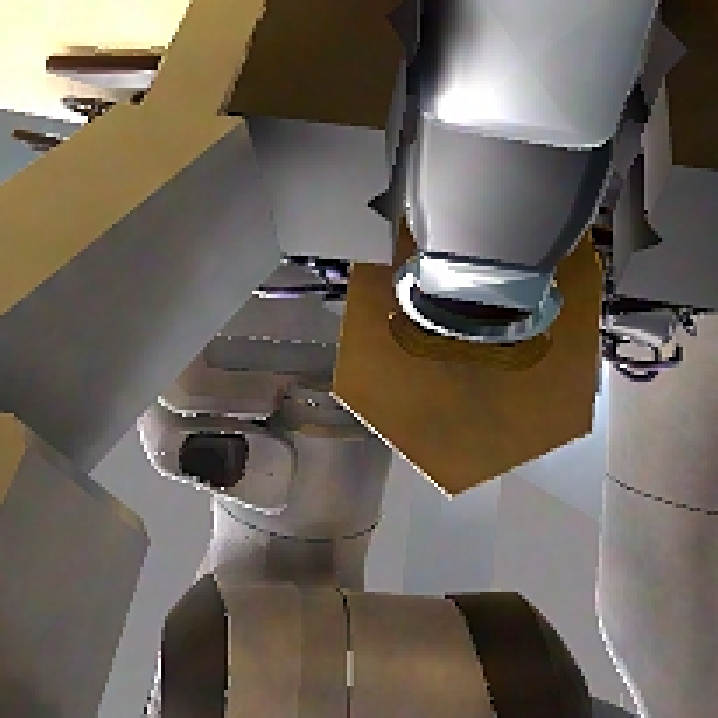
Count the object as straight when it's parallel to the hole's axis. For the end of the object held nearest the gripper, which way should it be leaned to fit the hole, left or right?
left
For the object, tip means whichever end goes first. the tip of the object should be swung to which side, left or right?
right
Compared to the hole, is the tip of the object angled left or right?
Left.
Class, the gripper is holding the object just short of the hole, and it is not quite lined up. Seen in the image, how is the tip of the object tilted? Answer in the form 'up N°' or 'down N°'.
down 26.3°
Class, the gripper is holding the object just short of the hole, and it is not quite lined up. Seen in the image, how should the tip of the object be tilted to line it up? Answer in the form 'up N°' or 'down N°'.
up 26.3°
